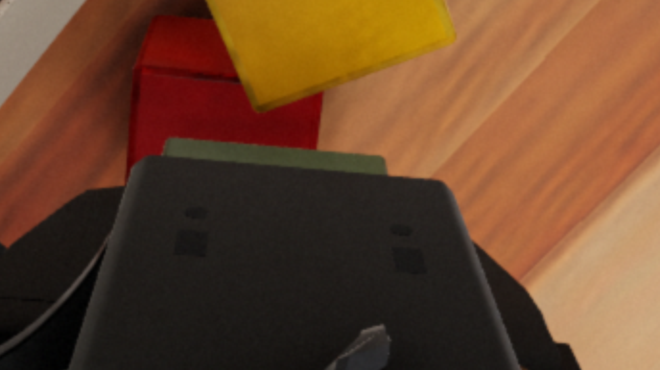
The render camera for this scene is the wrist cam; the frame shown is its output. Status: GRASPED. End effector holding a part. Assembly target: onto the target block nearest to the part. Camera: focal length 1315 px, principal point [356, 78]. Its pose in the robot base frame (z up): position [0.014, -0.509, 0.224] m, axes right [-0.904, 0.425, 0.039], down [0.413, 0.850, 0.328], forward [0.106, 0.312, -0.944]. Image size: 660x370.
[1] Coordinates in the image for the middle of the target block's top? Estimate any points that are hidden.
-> [221, 161]

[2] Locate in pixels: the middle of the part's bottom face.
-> [267, 244]

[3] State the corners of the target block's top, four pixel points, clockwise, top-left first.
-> [132, 65], [325, 84], [305, 253], [120, 236]

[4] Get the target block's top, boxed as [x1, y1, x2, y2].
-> [120, 65, 325, 253]

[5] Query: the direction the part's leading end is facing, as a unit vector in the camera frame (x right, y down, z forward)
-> [-0.04, -0.33, 0.94]

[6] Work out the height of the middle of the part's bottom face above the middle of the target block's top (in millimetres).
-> 33.4 mm

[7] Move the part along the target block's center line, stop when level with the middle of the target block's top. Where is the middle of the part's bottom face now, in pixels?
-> [272, 150]

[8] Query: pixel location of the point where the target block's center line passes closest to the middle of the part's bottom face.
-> [206, 257]

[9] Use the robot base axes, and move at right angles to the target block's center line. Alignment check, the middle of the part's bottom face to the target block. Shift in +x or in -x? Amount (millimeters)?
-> +x, 8.2 mm

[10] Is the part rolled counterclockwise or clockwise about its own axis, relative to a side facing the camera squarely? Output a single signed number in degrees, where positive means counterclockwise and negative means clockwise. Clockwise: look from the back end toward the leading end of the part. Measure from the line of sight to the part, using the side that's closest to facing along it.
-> -3

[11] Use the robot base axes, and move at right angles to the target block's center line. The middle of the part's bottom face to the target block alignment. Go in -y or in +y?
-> -y

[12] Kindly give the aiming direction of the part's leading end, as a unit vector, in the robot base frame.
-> [0.00, -0.01, -1.00]

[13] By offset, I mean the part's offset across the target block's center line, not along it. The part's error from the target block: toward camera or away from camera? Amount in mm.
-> Toward camera, 2.8 mm.

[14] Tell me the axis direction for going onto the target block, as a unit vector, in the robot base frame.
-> [0.00, 0.00, -1.00]

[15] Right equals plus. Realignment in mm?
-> -7.9 mm
